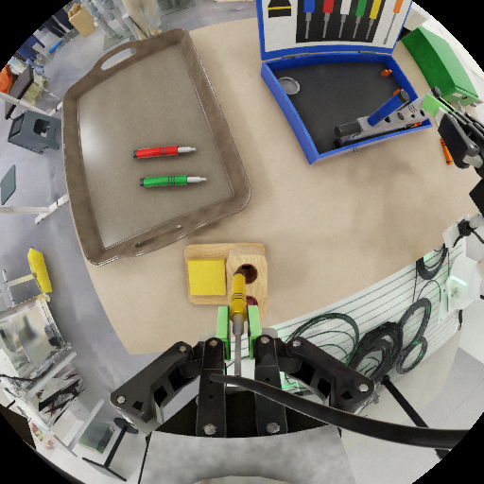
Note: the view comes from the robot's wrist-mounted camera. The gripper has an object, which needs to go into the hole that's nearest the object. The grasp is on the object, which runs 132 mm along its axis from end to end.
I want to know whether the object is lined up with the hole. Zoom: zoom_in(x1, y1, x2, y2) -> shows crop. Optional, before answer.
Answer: zoom_in(190, 220, 290, 320)
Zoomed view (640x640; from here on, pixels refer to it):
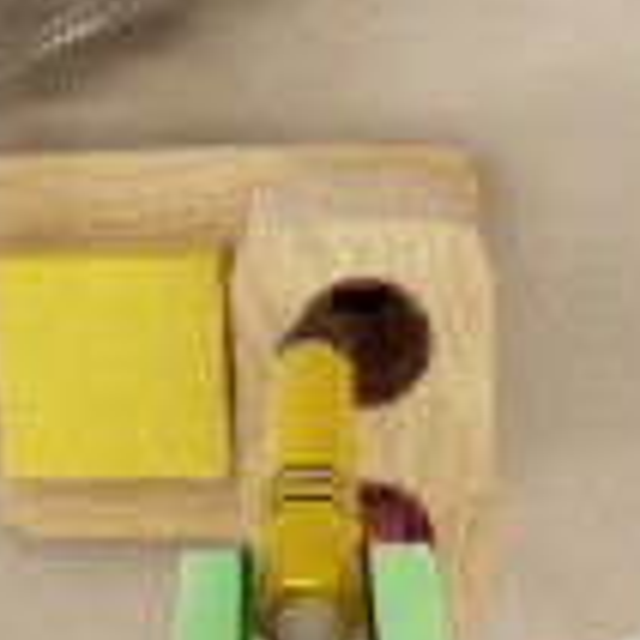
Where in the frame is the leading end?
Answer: (311, 356)
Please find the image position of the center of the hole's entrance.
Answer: (364, 343)
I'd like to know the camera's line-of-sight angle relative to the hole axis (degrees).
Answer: 16°
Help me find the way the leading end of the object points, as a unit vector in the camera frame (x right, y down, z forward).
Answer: [-0.01, -0.27, 0.96]
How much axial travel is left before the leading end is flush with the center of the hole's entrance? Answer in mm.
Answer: Can't tell exactly from this far: roughly 0 to 23 mm. A closer look would settle it.
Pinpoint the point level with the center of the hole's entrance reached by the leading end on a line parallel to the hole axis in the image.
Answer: (312, 343)
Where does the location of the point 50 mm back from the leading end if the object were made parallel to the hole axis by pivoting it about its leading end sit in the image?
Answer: (308, 462)
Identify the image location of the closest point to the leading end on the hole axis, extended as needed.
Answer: (365, 357)
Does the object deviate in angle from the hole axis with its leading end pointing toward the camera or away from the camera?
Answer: toward
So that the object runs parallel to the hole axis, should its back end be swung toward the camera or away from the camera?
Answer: toward
